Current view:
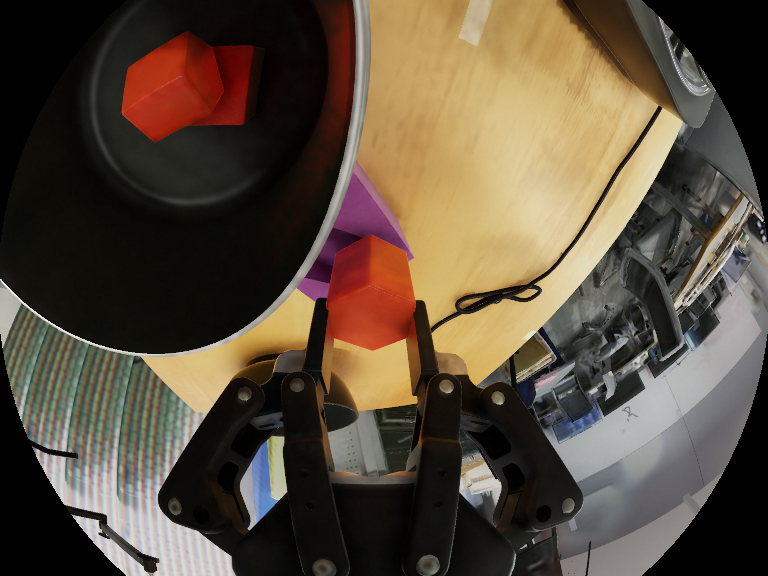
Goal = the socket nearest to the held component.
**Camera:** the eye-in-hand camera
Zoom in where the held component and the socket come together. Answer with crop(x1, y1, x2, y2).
crop(250, 170, 470, 390)
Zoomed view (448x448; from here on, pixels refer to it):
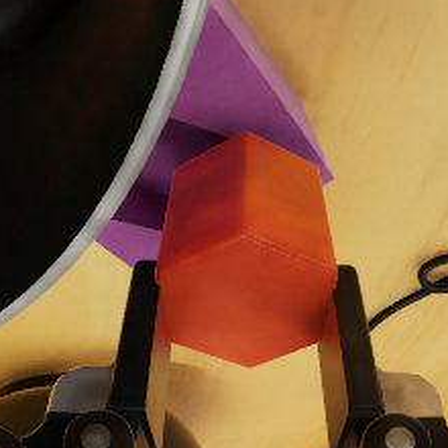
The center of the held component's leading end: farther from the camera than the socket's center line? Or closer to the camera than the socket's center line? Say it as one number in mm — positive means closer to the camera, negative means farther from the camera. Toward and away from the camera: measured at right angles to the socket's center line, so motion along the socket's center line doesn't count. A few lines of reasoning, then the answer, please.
Leading end at (247, 199), socket at (164, 179)
Gap along the axis ≈ 7.7 mm
Pushed straight in, it lands at (242, 180)
Its miss has a component of 14.9 px farther from the camera
Scale that way ≈ 2.74 px/mm
Offset = 14.9 / 2.74 = 5.4 mm
So: -5.4
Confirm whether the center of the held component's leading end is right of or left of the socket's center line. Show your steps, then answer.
Leading end at (247, 199), socket at (164, 179)
Gap along the axis ≈ 7.7 mm
Pushed straight in, it lands at (242, 180)
Its miss has a component of 76.8 px right
Scale that way ≈ 3.69 px/mm
Offset = 76.8 / 3.69 = 20.8 mm
So: right
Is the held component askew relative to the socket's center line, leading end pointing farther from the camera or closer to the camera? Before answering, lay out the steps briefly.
Leading end at (247, 199)
30 mm back along its center line: (247, 277)
If it were straight, that would be at (270, 289)
The difference has a component of 12.6 px closer to the camera
At about 2.63 px/mm, that's 12.6 / 2.63 = 4.8 mm
Its tail end leans asin(4.8 / 30) = 9° that way, so its leading end points farther from the camera
So: farther
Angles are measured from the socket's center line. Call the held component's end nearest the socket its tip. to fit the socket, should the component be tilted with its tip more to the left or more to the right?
left
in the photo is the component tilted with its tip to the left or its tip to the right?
right
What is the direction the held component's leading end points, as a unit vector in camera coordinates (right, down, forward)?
[-0.04, -0.64, 0.77]
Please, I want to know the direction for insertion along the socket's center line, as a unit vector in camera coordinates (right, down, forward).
[-0.20, -0.73, 0.65]
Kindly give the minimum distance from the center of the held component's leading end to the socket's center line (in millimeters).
21.5 mm
